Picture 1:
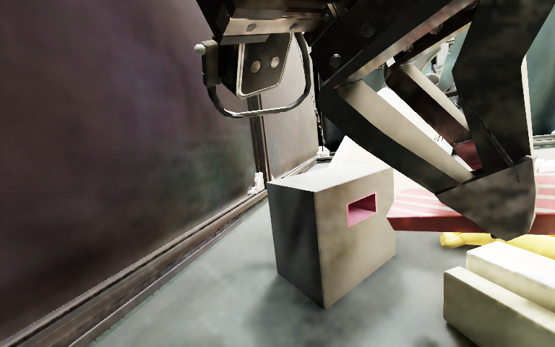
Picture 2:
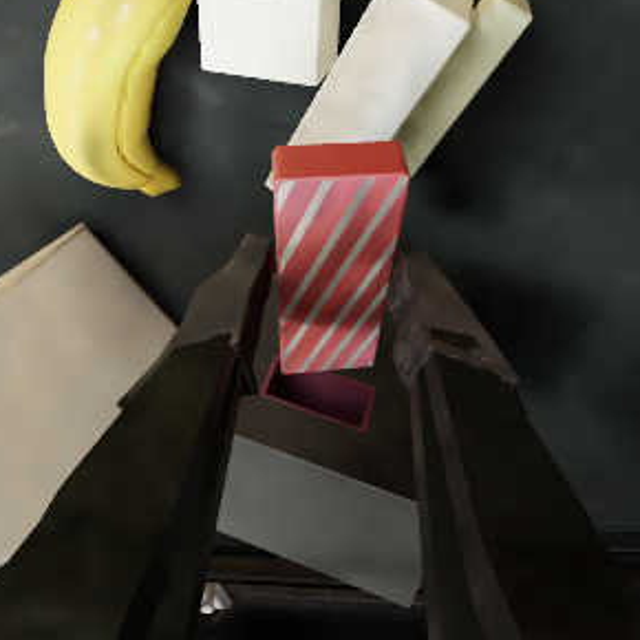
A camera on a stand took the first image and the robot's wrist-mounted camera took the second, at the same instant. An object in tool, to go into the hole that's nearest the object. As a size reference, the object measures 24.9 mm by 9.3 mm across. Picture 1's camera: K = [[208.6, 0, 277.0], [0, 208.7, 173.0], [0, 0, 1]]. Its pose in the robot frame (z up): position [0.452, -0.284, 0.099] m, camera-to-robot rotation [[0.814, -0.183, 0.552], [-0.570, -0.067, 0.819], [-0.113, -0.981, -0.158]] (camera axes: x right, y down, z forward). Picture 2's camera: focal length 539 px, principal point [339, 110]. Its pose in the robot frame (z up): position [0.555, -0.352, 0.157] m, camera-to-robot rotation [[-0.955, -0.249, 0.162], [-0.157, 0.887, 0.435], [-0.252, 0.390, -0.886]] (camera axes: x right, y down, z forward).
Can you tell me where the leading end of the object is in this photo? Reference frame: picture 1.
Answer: [396, 209]
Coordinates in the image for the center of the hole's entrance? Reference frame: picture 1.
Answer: [362, 208]
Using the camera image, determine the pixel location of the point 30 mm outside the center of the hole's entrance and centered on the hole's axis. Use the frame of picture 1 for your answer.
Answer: [414, 220]
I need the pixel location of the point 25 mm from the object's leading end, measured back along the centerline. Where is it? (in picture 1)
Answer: [451, 206]
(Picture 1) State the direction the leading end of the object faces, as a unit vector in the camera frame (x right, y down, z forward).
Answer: [-0.55, 0.19, 0.81]
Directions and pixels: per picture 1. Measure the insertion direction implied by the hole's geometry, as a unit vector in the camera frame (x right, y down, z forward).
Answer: [-0.57, -0.07, 0.82]
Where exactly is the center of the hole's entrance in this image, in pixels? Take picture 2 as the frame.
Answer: [318, 390]
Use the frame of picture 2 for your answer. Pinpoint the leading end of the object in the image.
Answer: [326, 354]
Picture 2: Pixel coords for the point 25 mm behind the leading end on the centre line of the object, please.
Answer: [330, 305]
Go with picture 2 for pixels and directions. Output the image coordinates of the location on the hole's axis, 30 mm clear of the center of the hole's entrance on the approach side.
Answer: [333, 318]
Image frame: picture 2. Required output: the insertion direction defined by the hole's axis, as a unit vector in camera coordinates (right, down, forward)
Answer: [-0.16, 0.89, 0.43]
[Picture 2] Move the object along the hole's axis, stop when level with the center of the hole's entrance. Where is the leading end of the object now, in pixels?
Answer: [315, 403]
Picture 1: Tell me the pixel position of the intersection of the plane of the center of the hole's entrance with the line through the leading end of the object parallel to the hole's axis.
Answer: [362, 202]
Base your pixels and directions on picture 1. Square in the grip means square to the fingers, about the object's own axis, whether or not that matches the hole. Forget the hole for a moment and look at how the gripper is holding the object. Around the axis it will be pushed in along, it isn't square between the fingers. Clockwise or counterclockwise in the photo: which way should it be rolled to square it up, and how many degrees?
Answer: clockwise, 8 degrees
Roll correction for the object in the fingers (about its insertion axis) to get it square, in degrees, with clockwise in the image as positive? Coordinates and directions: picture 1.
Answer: 8°
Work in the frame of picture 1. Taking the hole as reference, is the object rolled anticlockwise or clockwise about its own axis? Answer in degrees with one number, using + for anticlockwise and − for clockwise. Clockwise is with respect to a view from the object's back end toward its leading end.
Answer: +23
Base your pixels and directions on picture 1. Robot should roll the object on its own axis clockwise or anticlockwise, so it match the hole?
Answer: clockwise
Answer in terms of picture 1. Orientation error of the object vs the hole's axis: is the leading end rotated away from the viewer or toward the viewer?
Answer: away
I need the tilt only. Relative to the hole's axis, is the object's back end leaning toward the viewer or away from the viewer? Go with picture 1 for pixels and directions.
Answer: toward
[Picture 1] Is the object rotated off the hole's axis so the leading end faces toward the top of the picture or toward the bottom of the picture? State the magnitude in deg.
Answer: down, 14°
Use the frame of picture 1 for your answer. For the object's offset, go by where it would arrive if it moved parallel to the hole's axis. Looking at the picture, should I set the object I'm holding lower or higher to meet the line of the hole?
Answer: lower
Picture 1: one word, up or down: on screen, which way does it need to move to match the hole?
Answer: down
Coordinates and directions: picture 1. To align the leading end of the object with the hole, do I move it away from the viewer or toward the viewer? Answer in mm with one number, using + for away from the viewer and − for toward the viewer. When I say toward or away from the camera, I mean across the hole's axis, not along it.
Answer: +2.1
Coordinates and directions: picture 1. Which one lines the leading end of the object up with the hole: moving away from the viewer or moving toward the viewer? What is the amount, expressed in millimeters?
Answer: away, 2.1 mm
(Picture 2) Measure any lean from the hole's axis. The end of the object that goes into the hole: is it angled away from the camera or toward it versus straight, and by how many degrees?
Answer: Away from the camera, 14°
